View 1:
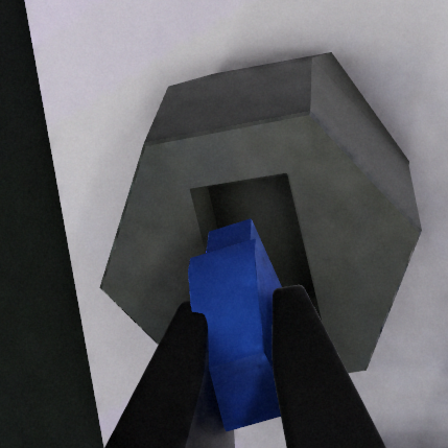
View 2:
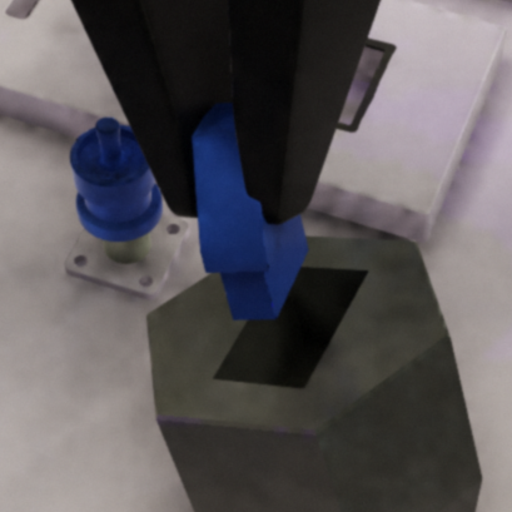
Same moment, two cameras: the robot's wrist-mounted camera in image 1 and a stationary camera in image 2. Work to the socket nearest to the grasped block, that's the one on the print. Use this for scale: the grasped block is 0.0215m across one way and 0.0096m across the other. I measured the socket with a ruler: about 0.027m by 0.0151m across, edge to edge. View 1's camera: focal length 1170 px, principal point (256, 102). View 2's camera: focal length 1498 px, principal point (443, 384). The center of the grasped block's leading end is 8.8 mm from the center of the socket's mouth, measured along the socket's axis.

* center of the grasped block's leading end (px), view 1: (253, 277)
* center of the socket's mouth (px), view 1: (257, 261)
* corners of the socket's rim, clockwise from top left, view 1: (189, 188), (287, 170), (324, 331), (229, 347)
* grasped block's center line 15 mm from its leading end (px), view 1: (249, 338)
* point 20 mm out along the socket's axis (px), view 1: (250, 325)
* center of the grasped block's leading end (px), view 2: (271, 284)
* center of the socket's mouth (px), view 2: (291, 323)
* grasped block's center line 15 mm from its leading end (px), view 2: (249, 193)
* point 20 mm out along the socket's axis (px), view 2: (257, 214)
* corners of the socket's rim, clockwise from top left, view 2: (280, 265), (369, 270), (304, 388), (210, 380)
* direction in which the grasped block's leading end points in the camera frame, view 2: [0.14, 0.80, 0.58]
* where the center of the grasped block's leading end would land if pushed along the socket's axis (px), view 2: (286, 330)
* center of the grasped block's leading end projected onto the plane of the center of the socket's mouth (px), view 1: (257, 251)
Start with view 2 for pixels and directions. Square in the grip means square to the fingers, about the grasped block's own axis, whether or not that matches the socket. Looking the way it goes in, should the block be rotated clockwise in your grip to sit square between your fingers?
Yes
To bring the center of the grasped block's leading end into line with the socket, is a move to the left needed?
no
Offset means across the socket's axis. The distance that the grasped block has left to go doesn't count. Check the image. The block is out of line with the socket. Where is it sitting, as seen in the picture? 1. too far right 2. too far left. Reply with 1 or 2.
2
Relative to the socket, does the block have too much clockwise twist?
No.
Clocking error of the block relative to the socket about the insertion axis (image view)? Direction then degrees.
CCW 8.8 deg
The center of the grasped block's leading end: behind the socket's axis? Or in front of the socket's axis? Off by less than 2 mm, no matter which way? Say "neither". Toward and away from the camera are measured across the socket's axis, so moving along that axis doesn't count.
neither
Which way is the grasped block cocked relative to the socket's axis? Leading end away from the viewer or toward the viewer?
toward
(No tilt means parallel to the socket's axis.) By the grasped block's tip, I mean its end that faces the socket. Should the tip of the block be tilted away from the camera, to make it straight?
Yes
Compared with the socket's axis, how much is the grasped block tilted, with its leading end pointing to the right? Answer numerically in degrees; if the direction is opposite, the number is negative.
-3.4
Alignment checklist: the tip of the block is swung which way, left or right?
left
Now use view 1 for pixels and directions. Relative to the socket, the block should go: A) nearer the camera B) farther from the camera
B
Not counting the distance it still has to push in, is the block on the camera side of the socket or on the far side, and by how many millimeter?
On the camera side, 1.5 mm.
